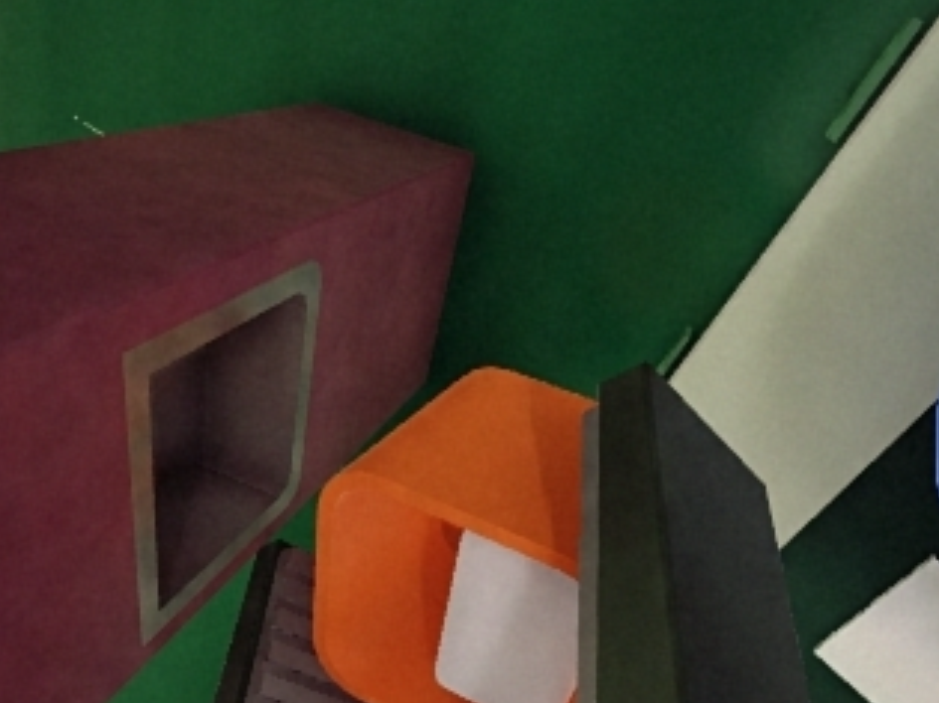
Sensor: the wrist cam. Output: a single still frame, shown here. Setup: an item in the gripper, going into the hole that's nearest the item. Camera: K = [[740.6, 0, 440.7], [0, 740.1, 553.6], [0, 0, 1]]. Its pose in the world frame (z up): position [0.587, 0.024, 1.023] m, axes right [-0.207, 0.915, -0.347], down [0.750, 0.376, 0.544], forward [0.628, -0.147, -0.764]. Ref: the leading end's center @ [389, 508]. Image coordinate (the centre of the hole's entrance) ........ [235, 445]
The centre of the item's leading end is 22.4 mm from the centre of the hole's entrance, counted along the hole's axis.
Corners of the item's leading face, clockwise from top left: [319, 473], [462, 365], [434, 530], [311, 659]
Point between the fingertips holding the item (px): [476, 533]
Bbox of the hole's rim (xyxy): [148, 286, 309, 611]
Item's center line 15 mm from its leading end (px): [495, 555]
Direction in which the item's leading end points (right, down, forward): [-0.87, -0.39, 0.28]
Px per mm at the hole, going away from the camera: 3.5
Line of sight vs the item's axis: 69 degrees
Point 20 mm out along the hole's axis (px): [373, 501]
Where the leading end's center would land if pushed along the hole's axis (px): [234, 445]
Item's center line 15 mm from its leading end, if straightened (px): [499, 552]

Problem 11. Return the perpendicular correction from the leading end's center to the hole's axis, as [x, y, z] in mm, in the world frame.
[0.1, 0.0, -0.2]

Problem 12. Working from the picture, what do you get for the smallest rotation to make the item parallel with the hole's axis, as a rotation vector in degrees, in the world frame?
[-7, 0, -4]

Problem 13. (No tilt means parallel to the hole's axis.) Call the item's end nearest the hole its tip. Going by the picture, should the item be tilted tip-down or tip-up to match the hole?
tip-down

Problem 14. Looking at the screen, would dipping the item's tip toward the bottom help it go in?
Yes

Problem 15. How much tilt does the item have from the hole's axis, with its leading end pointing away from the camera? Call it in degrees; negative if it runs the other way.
+8

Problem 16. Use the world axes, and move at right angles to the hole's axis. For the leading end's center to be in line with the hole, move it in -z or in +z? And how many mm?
0.2 mm -z
